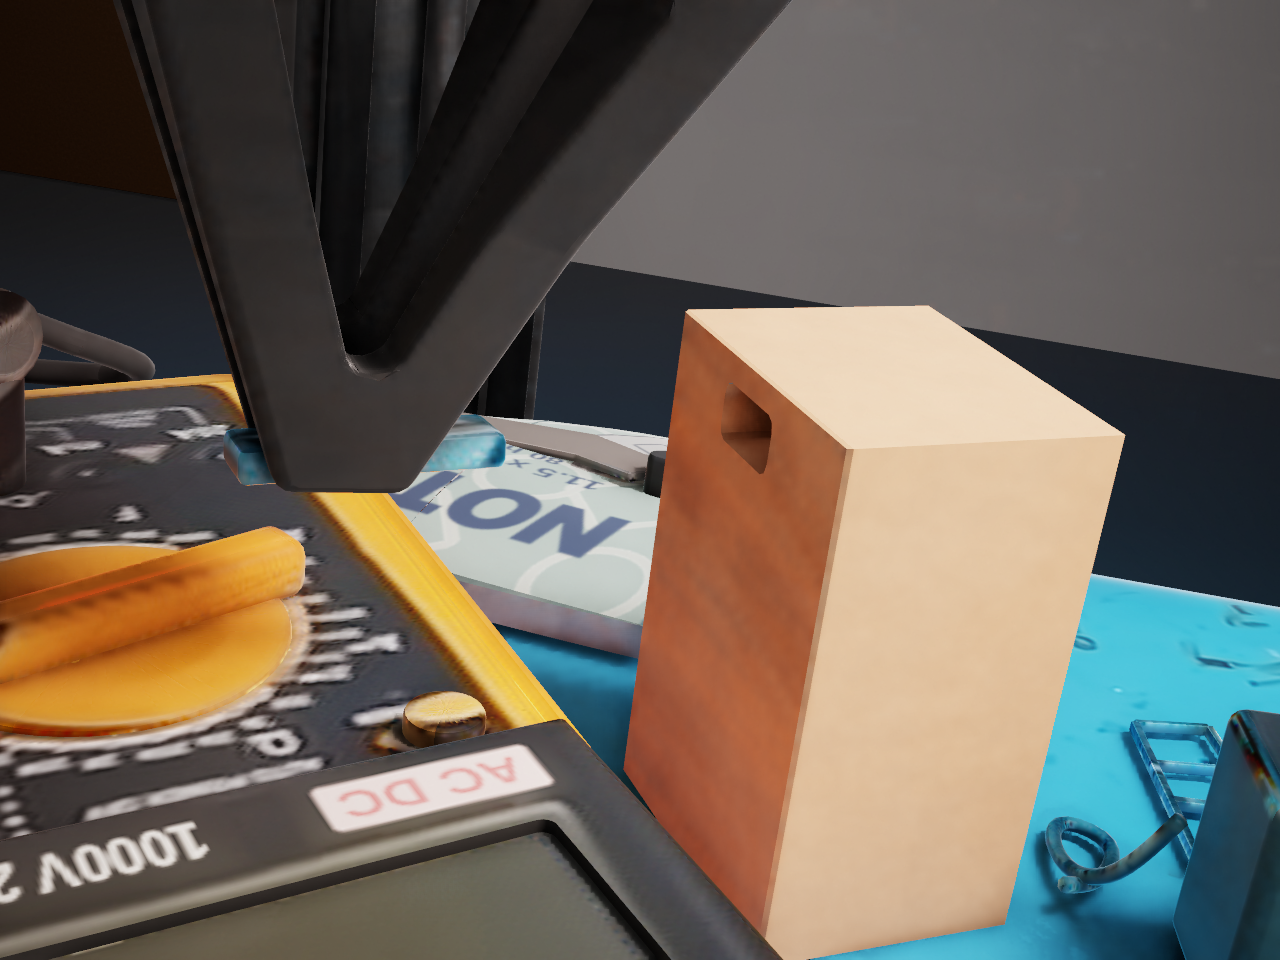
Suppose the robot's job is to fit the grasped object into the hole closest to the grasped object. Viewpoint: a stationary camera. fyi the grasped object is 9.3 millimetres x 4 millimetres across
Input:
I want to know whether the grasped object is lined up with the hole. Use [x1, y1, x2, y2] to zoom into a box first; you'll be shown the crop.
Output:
[70, 0, 840, 770]
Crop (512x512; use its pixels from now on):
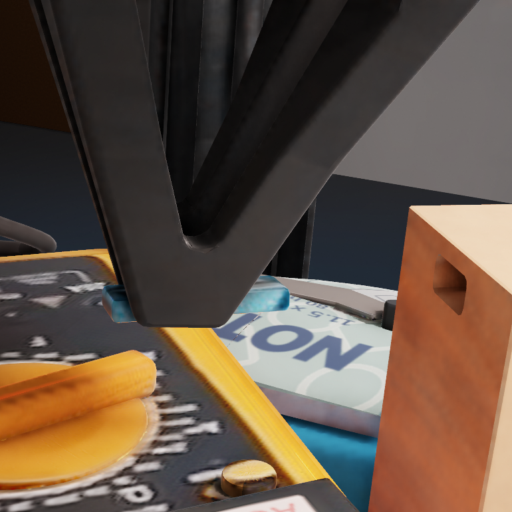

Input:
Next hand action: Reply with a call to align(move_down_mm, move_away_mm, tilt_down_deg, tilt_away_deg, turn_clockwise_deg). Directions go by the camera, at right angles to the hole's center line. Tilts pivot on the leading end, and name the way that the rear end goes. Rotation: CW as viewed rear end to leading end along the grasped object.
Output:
align(-0.1, 0.6, -1, 0, 7)
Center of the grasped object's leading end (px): (282, 292)
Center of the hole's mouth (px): (449, 284)
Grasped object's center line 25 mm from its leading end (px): (132, 302)
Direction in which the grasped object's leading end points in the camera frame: [0.92, -0.07, 0.39]
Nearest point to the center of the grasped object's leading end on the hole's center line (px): (281, 292)
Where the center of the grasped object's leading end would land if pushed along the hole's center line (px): (450, 284)
